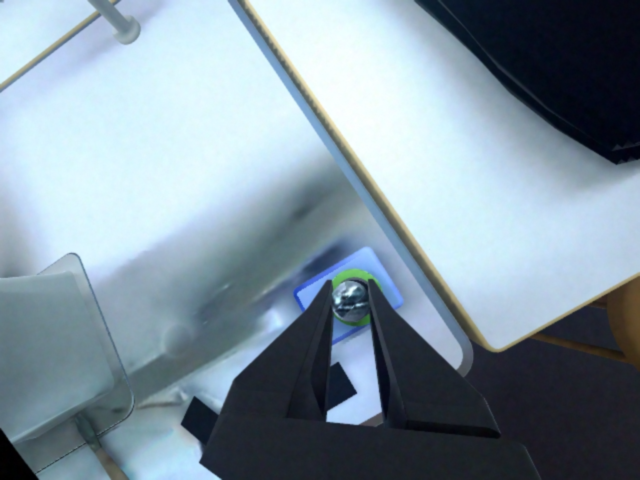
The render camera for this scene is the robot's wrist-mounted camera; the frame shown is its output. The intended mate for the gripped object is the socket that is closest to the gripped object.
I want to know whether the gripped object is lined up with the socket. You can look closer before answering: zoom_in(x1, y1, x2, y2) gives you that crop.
zoom_in(300, 250, 400, 350)
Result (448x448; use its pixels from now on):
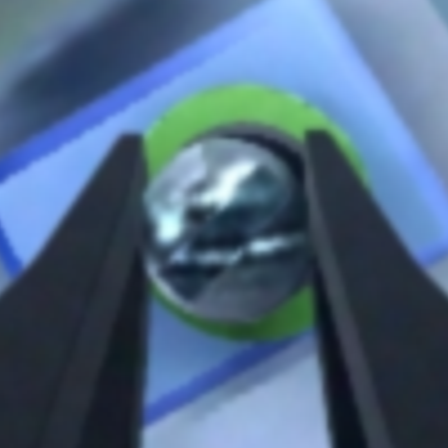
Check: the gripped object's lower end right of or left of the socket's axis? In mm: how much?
left, 3.0 mm
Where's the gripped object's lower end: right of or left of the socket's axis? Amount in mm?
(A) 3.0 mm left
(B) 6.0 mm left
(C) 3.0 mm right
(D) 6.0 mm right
A
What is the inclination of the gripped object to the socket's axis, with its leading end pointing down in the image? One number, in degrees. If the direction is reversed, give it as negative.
+3
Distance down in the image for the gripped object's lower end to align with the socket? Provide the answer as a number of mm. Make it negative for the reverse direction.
+0.4
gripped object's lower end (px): (227, 222)
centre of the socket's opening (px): (246, 213)
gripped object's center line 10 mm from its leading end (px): (225, 232)
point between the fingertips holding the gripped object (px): (224, 162)
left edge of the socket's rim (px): (167, 211)
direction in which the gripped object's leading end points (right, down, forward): [0.16, 0.15, 0.98]
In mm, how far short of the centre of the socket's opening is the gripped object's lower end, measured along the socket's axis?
Hard to tell from nearly end-on: roughly 3 to 19 mm. A side view would settle it.
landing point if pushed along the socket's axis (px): (226, 209)
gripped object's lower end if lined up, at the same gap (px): (248, 226)
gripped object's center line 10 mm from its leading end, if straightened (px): (228, 236)
